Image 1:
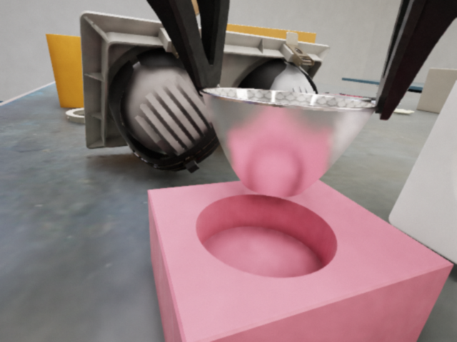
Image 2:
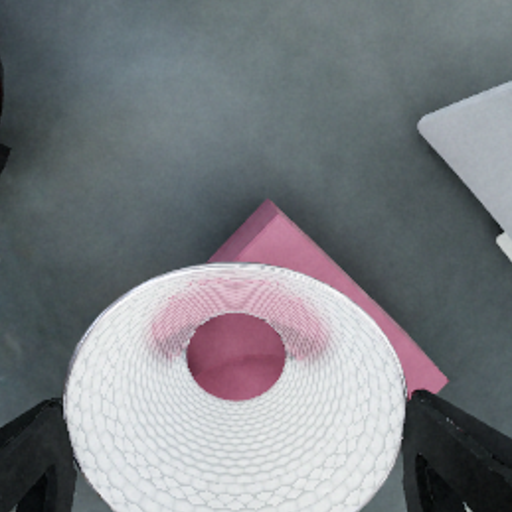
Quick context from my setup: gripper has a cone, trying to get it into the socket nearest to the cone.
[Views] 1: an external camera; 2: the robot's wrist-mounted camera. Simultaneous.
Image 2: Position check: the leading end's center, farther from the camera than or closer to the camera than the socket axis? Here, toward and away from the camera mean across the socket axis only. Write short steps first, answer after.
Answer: Image 2: leading end at (235, 358), socket at (257, 428)
Image 1: leading end at (272, 183), socket at (264, 226)
Let g be the gap along the axis, d the offset away from image 2's camera, and s the offset to the right in image 2
s ≈ -5.1 mm
In image 2 it looks -20.5 mm out along the axis: 0.57 g + 0.82 d + 0.02 s = -20.5
In image 1 it looks 20.8 mm out along the axis: 0.84 g - 0.53 d - 0.11 s = 20.8
Solving: g = 5.8 mm, d = -28.9 mm
Final answer: Closer

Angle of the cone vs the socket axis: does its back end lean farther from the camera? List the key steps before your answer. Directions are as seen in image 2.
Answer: Leading end at (235, 358)
30 mm back along its center line: (235, 411)
If it were straight, that would be at (236, 415)
The difference has a component of 3.9 px closer to the camera
At about 3.69 px/mm, that's 3.9 / 3.69 = 1.1 mm
Its back end leans asin(1.1 / 30) = 2° that way, so its leading end points farther from the camera
Final answer: No

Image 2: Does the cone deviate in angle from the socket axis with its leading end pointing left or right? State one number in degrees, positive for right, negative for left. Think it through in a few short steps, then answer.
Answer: Leading end at (235, 358)
30 mm back along its center line: (235, 411)
If it were straight, that would be at (236, 415)
The difference has a component of 1.1 px left
At about 4.47 px/mm, that's 1.1 / 4.47 = 0.2 mm
Its back end leans asin(0.2 / 30) = 0° that way
Final answer: 0
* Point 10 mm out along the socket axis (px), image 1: (267, 204)
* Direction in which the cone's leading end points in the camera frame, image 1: [-0.07, 0.94, 0.35]
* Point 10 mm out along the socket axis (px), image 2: (258, 446)
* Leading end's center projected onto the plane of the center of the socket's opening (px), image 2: (235, 349)
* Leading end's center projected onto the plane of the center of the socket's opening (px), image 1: (271, 194)

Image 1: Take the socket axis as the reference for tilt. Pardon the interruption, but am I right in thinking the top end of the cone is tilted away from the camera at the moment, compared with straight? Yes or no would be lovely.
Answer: Yes

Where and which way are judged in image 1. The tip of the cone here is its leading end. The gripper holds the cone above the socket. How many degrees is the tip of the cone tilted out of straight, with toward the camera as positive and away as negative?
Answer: +2°
